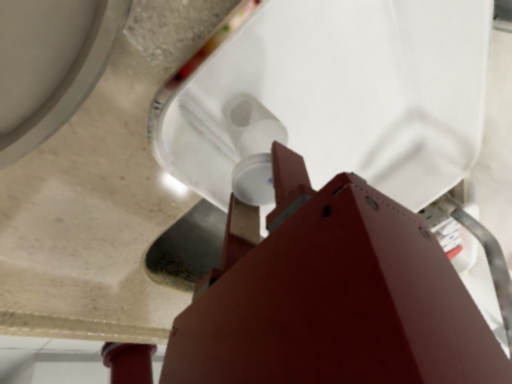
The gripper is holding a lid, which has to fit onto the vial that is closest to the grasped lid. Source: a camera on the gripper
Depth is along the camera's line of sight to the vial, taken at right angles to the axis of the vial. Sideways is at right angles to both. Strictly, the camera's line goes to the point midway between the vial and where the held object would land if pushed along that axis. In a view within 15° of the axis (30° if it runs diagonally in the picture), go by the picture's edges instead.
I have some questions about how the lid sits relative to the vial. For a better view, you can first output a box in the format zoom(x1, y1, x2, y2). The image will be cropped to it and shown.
zoom(180, 100, 340, 260)
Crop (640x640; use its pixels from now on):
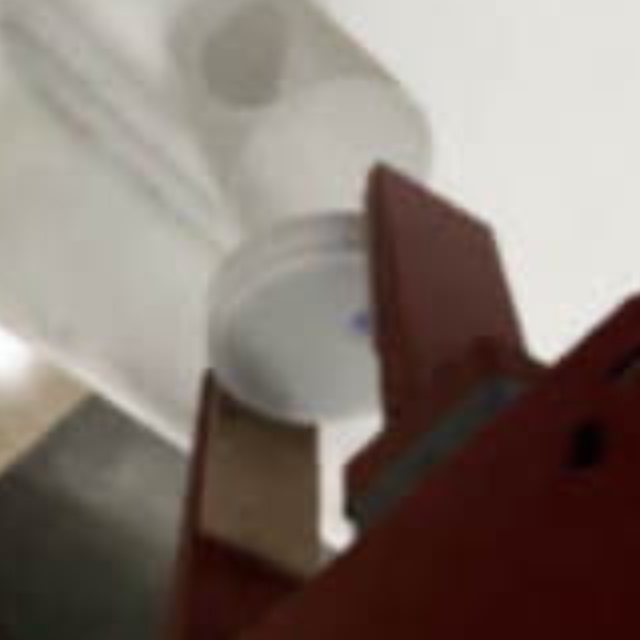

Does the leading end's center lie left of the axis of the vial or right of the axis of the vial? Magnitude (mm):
Left, 13.9 mm

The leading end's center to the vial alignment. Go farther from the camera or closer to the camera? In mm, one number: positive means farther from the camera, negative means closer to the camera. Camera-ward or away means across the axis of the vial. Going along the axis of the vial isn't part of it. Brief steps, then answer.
Leading end at (328, 308), vial at (336, 179)
Gap along the axis ≈ 17.4 mm
Pushed straight on, it lands at (293, 252)
Its miss has a component of 36.0 px farther from the camera
Scale that way ≈ 4.2 px/mm
Offset = 36.0 / 4.2 = 8.6 mm
Answer: -8.6

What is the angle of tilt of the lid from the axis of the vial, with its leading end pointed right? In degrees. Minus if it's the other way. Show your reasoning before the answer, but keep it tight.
Leading end at (328, 308)
10 mm back along its center line: (333, 348)
If it were straight, that would be at (350, 343)
The difference has a component of 16.4 px left
At about 5.9 px/mm, that's 16.4 / 5.9 = 2.8 mm
Its back end leans asin(2.8 / 10) = 16° that way, so its leading end points right
Answer: 16
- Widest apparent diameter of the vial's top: 222 px
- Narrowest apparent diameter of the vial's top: 170 px
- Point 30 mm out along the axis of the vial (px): (406, 275)
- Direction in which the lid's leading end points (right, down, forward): [-0.08, -0.73, 0.68]
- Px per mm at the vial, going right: 5.6
